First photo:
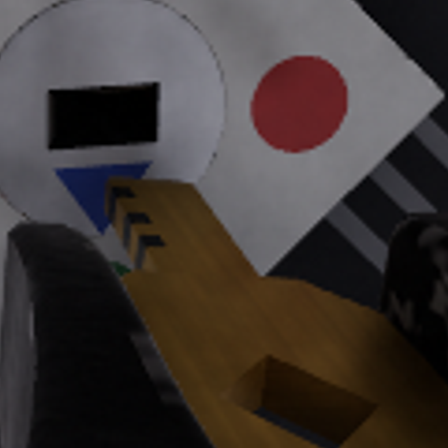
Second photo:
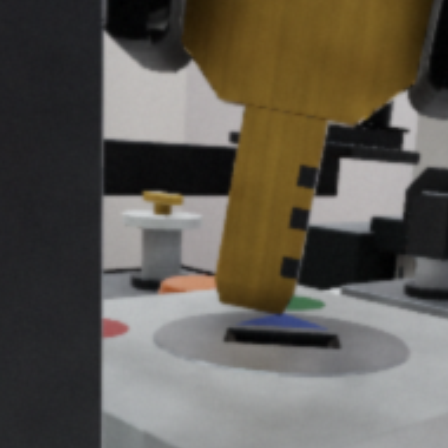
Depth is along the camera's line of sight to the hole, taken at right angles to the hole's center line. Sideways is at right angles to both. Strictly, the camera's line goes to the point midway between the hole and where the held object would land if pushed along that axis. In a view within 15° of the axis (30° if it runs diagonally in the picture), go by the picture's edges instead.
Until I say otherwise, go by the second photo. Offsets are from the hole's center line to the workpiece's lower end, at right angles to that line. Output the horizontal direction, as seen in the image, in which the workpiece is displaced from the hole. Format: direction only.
left
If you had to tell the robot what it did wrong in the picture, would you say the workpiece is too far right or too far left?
I'd say it's too far left.
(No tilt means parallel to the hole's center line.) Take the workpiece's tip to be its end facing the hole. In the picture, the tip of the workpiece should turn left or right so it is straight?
right
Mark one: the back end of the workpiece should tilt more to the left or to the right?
left
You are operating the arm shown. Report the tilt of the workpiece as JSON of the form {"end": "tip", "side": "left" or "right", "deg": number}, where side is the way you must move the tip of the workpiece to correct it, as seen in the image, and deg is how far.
{"end": "tip", "side": "right", "deg": 7}
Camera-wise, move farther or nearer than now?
Nearer
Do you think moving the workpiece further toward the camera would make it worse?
No
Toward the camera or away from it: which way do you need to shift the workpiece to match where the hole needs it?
Toward
